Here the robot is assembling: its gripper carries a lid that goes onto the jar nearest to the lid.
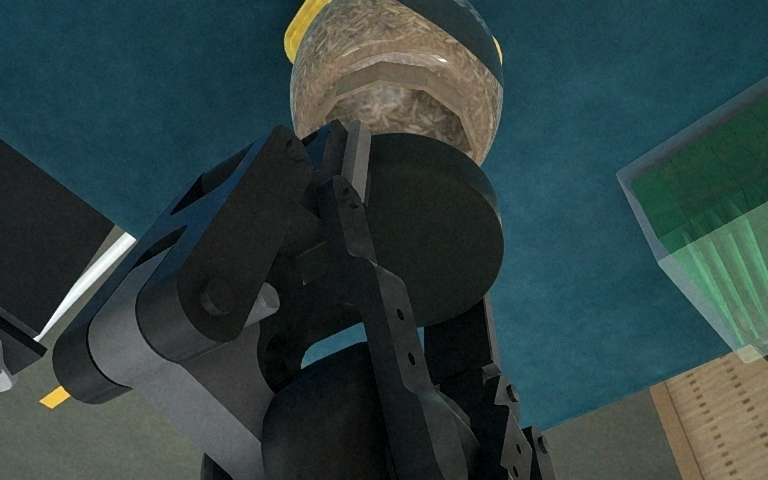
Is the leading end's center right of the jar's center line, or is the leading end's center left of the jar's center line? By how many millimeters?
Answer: 4 mm right
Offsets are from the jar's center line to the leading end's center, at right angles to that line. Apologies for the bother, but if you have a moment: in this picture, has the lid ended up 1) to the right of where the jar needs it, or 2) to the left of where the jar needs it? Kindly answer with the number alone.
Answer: 1
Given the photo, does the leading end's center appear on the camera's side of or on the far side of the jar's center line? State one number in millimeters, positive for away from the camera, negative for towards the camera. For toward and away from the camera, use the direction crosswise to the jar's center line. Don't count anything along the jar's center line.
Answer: 11
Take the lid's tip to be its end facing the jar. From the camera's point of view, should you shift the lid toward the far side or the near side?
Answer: The near side
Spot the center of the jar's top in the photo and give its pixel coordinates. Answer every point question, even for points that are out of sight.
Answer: [391, 161]
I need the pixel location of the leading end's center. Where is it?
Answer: [398, 218]
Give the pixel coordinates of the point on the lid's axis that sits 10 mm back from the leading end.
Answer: [397, 237]
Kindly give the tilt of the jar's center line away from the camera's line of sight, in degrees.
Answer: 29.9
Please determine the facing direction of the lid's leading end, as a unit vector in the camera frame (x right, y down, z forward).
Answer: [0.05, -0.62, 0.79]
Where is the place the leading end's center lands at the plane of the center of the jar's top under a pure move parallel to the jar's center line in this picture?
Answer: [400, 189]
